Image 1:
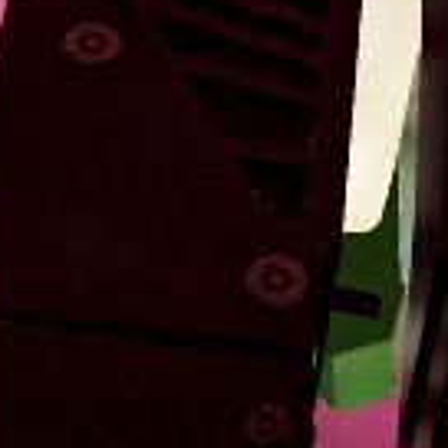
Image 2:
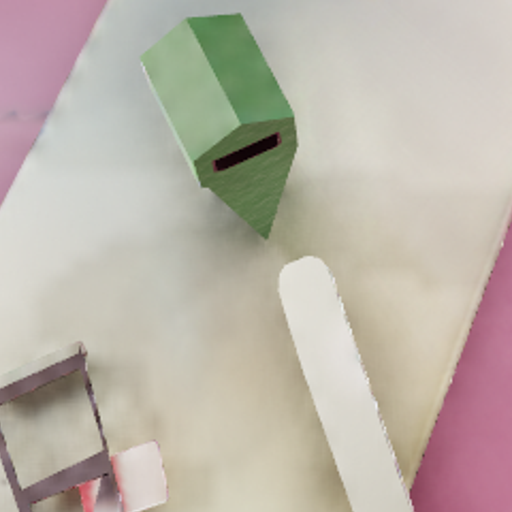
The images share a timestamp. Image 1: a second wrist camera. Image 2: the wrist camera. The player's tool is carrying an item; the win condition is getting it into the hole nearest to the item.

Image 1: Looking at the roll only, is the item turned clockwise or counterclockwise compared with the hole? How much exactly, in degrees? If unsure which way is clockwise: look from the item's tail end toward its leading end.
15° counterclockwise

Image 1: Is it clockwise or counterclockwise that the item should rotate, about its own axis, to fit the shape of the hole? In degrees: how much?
15° clockwise

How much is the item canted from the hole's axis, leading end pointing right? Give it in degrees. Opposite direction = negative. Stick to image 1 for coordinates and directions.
-8

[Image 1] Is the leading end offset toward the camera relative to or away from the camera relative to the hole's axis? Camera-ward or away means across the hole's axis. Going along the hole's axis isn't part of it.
away

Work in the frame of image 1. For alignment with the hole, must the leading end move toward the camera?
yes

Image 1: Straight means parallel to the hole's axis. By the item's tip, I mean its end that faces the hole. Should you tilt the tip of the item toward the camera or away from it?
away

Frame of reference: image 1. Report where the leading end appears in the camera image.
[349, 225]

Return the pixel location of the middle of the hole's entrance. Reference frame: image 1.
[347, 300]

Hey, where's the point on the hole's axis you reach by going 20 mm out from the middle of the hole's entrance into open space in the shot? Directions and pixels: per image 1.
[342, 225]

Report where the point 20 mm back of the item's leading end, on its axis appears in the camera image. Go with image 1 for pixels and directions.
[366, 132]

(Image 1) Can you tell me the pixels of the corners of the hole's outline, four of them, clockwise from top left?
[318, 282], [382, 295], [376, 319], [312, 306]

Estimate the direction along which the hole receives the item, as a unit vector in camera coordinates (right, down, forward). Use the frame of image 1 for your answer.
[0.02, 0.68, 0.74]

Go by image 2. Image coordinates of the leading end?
[298, 261]

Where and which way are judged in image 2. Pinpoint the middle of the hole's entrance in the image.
[247, 153]

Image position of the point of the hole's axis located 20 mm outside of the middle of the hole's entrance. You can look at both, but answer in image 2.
[313, 280]

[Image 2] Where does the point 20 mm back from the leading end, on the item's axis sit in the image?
[350, 405]

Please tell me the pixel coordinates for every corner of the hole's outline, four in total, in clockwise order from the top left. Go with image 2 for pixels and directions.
[214, 161], [277, 132], [279, 145], [217, 172]

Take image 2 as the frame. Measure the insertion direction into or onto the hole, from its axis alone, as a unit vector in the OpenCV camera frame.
[-0.45, -0.85, 0.27]

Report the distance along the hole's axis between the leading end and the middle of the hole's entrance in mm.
16.0 mm

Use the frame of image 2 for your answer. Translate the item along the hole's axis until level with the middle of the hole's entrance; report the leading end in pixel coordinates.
[247, 161]

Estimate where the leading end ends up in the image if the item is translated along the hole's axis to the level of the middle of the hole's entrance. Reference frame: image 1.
[353, 285]
